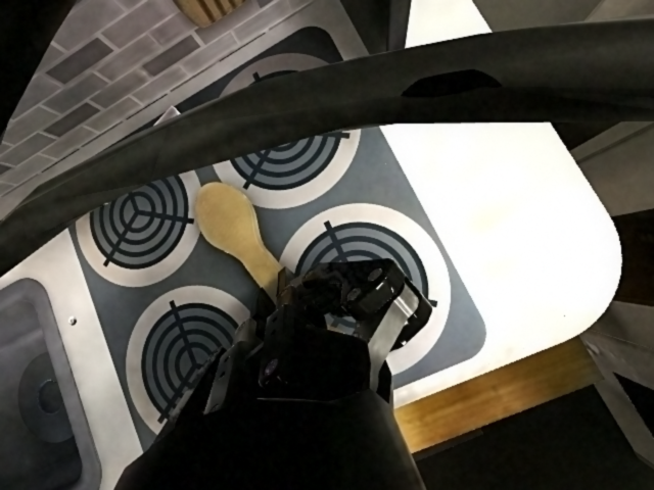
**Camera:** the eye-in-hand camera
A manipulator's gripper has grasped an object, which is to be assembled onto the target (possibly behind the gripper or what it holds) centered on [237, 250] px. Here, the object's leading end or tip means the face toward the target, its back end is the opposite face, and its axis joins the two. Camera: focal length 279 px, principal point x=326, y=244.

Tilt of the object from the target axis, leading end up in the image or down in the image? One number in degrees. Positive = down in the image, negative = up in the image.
-1

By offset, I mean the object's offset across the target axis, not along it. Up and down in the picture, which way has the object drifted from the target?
Down

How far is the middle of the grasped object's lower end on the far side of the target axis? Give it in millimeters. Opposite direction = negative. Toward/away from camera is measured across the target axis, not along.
-24

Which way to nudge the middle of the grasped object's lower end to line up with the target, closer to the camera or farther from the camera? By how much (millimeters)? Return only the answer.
farther, 24 mm
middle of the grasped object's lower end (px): x=267, y=273
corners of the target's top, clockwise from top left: x=51, y=181, x=320, y=15, x=499, y=347, x=154, y=488
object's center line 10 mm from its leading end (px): x=261, y=274
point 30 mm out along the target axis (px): x=214, y=248
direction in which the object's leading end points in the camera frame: [0.18, 0.06, 0.98]
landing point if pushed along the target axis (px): x=268, y=273
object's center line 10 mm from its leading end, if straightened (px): x=261, y=274
